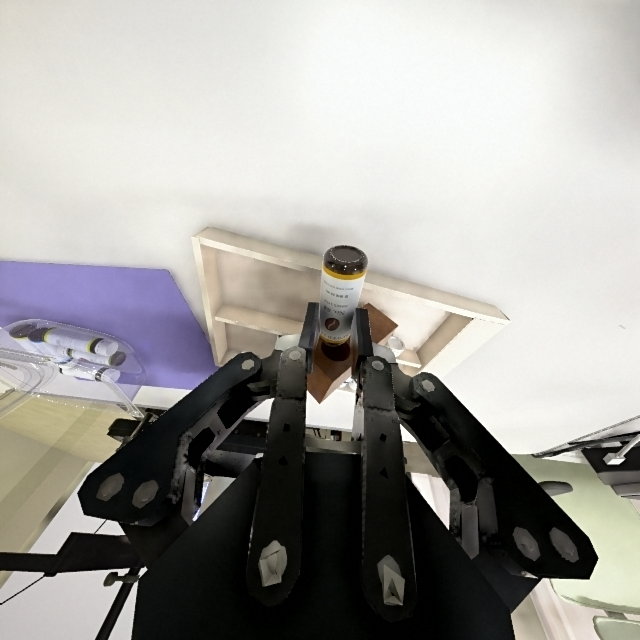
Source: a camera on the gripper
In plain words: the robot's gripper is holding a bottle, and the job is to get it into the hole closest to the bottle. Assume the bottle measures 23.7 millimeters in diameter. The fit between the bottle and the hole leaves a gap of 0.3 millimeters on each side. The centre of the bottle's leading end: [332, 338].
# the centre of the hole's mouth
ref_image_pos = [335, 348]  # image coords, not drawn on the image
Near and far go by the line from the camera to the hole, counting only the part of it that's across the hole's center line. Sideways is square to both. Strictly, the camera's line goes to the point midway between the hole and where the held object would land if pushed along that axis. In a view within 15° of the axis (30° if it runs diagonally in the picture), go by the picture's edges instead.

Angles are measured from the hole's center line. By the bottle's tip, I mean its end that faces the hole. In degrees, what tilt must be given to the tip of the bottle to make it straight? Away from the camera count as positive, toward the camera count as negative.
-7°

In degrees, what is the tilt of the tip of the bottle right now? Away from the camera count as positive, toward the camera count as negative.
+7°

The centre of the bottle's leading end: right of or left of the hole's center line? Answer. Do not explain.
left

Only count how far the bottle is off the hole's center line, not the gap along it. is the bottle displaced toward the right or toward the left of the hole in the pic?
toward the left

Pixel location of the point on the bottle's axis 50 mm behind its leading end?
[341, 284]

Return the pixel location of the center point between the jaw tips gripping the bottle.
[336, 317]

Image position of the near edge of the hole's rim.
[330, 359]

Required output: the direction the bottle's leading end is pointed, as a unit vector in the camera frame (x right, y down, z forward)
[-0.06, 0.68, 0.73]

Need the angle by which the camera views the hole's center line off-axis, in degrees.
42 degrees

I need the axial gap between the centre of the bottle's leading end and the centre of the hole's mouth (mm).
8.8 mm

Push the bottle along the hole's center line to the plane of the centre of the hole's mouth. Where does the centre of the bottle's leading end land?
[329, 345]

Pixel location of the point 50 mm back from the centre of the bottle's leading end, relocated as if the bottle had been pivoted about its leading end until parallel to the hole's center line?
[357, 284]

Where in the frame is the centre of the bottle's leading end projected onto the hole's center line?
[339, 340]
